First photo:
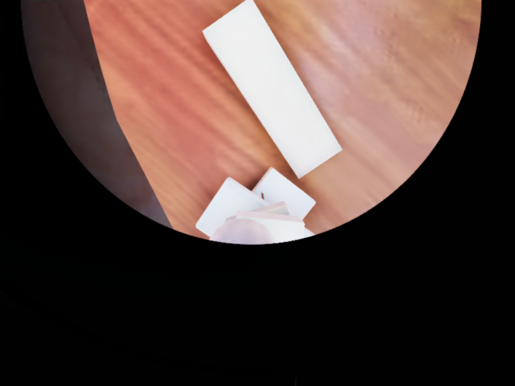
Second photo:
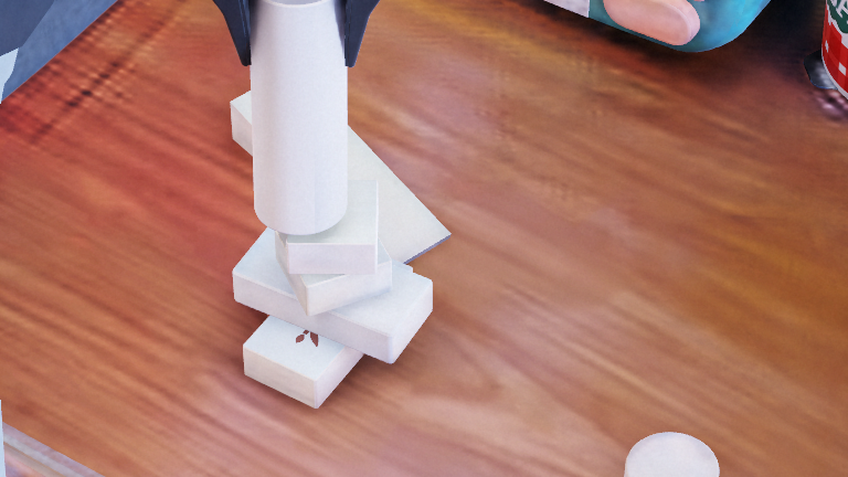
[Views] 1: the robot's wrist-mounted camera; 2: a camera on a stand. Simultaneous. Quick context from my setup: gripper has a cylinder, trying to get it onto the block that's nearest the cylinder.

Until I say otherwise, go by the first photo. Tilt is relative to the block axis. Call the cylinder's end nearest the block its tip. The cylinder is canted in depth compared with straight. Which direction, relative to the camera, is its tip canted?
Away from the camera

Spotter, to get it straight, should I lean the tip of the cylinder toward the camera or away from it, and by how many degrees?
Toward the camera, 5°

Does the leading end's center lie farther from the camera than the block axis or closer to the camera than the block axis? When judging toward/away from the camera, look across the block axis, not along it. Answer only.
closer
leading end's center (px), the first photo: x=242, y=254
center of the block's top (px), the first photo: x=266, y=253
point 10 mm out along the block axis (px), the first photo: x=267, y=260
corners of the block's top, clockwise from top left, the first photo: x=235, y=215, x=305, y=222, x=296, y=290, x=228, y=283
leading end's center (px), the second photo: x=300, y=206
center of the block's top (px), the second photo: x=332, y=211
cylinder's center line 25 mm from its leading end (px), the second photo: x=298, y=146
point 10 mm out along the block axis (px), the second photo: x=331, y=189
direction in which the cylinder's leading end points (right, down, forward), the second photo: [0.00, 0.76, 0.65]
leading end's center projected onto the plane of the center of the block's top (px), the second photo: x=301, y=212
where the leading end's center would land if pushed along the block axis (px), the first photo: x=242, y=252

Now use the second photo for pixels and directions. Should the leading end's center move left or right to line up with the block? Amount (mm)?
10.2 mm right
